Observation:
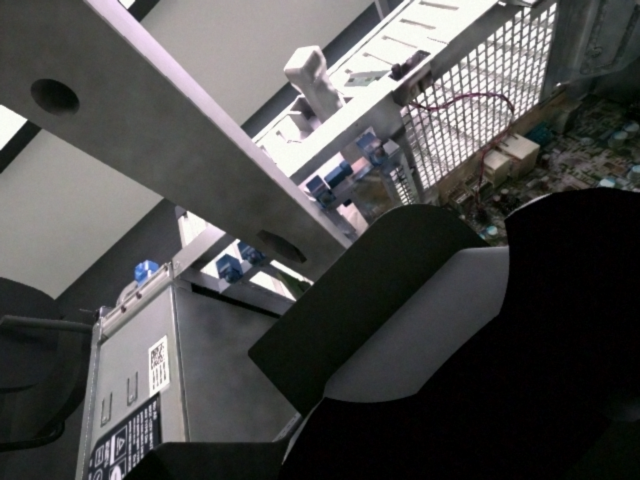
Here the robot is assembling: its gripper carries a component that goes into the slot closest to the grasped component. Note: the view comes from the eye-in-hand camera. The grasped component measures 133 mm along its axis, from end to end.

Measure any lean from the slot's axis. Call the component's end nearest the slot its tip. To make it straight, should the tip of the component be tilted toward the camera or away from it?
The tip should be tilted 7.6° away from the camera.
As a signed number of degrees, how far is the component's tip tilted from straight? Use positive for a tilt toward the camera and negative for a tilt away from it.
+7.6°
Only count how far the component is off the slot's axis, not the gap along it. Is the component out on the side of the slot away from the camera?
Yes
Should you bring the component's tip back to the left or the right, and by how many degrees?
The right, 12.5°
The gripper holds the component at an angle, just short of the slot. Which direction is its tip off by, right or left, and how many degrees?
Left, 12.5 degrees
